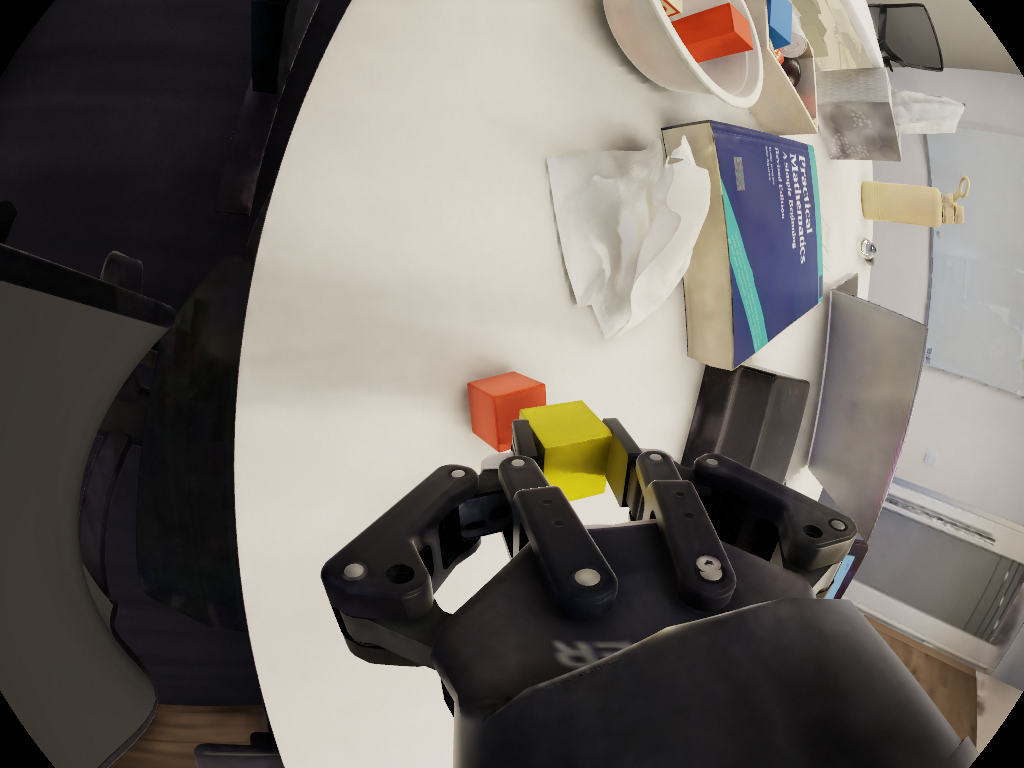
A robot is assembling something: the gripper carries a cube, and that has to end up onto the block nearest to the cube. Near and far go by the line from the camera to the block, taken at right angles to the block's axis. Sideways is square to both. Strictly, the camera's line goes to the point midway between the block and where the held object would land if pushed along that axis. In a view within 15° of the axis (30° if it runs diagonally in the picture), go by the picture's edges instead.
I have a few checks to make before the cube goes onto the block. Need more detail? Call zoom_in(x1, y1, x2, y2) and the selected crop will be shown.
zoom_in(460, 370, 640, 550)
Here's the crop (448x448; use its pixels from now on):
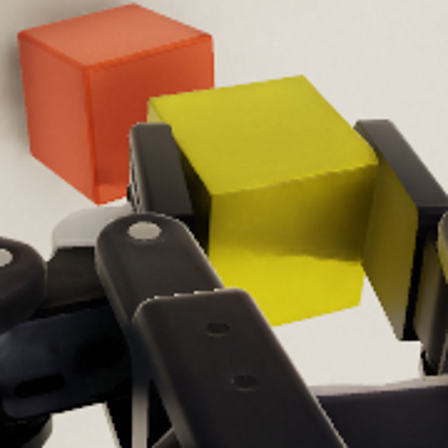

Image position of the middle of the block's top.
(157, 121)

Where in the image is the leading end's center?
(223, 157)

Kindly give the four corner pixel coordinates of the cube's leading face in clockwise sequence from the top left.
(147, 97), (303, 73), (289, 210), (145, 238)

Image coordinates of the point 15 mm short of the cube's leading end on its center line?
(255, 204)

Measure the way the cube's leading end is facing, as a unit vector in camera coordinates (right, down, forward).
[-0.29, -0.43, 0.86]

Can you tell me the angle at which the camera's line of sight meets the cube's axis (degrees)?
40°

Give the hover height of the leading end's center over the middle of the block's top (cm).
2.13 cm

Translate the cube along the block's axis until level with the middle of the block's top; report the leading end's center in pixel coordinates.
(158, 121)

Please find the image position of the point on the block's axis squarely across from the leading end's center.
(222, 157)

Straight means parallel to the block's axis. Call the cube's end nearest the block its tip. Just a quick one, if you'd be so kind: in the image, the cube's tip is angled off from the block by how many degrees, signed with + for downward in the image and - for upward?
-16°

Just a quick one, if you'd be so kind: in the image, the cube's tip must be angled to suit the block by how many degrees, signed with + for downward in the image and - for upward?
+16°

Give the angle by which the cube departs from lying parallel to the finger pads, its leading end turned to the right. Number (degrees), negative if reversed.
-14

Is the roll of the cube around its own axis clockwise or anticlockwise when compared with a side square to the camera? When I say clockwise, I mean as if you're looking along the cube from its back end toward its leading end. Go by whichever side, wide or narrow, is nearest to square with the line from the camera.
Clockwise

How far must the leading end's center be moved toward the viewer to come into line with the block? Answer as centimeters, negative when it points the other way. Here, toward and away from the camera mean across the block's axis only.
0.02

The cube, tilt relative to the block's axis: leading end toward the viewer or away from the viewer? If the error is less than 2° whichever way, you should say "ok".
Away

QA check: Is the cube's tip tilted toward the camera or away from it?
The tip is tilted 6° away from the camera.
